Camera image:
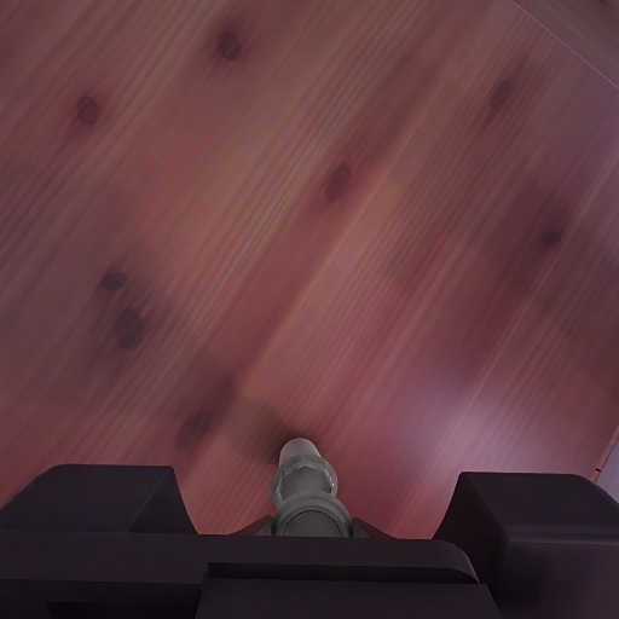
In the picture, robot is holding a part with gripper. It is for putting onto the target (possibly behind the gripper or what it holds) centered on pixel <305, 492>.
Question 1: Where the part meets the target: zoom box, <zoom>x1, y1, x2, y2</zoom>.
<zoom>200, 430, 370, 600</zoom>
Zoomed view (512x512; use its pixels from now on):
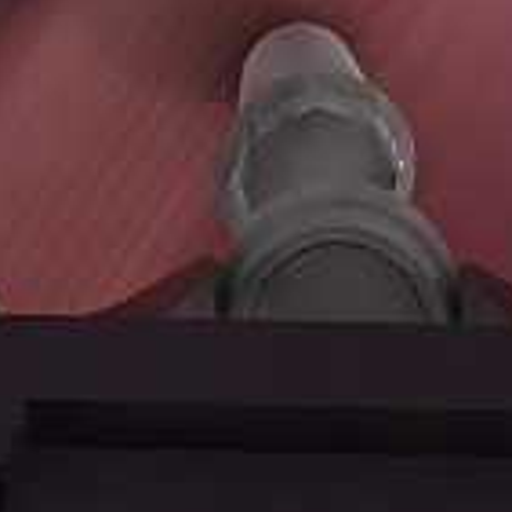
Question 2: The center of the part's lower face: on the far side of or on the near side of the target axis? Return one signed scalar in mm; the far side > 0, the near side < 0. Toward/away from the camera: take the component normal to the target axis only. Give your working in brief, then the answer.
Leading end at (338, 310), target at (319, 186)
Gap along the axis ≈ 26.4 mm
Pushed straight on, it lands at (316, 198)
Its miss has a component of 10.4 px to the far side
Scale that way ≈ 5.73 px/mm
Offset = 10.4 / 5.73 = 1.8 mm
Answer: 1.8
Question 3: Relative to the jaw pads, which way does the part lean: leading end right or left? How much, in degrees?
Unclear from this view: somewhere between 26° left and 24° right. A closer look or another angle would help.
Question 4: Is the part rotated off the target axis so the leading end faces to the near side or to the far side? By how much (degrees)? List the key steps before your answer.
If it were straight, the part would be seen about 37° from end-on
It's seen about 31° from end-on
Its back end leans 37 - 31 = 6° to the near side, so its leading end points to the far side
Answer: far side, 6°
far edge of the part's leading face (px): (362, 442)
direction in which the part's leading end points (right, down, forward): [0.01, 0.08, 1.00]
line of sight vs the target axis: 32°
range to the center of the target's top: 18.5 cm
